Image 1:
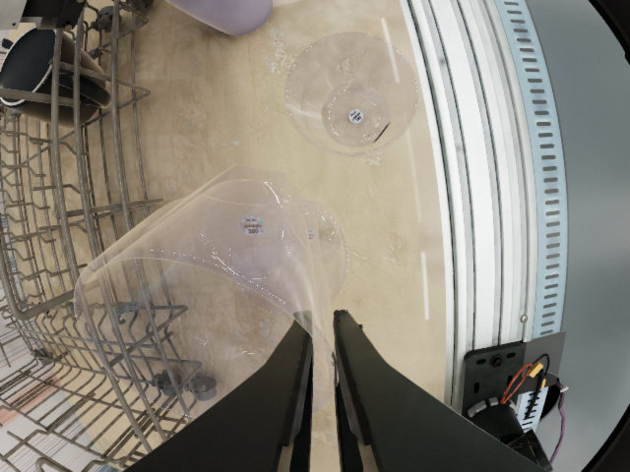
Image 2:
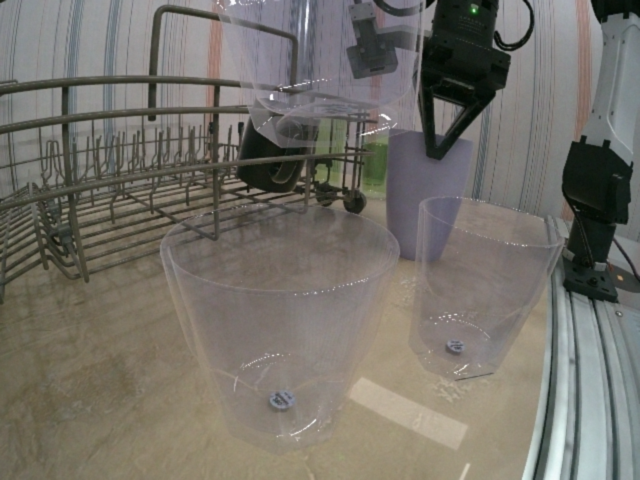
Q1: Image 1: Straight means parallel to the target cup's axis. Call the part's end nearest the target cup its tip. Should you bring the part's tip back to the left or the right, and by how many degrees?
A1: The right, 7°

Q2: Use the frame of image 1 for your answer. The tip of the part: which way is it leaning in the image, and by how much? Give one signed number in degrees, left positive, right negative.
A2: 7°

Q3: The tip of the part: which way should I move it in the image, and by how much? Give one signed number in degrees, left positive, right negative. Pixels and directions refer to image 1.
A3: -7°

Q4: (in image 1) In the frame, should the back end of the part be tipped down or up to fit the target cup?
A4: up

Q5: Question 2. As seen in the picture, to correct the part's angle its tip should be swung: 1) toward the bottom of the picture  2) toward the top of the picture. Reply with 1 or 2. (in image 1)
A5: 1

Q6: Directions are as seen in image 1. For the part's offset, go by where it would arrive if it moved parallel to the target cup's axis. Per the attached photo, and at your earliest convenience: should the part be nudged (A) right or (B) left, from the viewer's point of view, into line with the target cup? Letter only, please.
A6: A

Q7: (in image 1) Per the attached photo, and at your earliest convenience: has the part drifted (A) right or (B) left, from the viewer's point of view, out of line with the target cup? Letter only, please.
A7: B

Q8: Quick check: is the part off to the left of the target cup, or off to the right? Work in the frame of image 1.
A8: It's off to the left.

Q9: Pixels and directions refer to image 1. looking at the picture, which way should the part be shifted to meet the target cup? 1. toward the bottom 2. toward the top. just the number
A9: 1
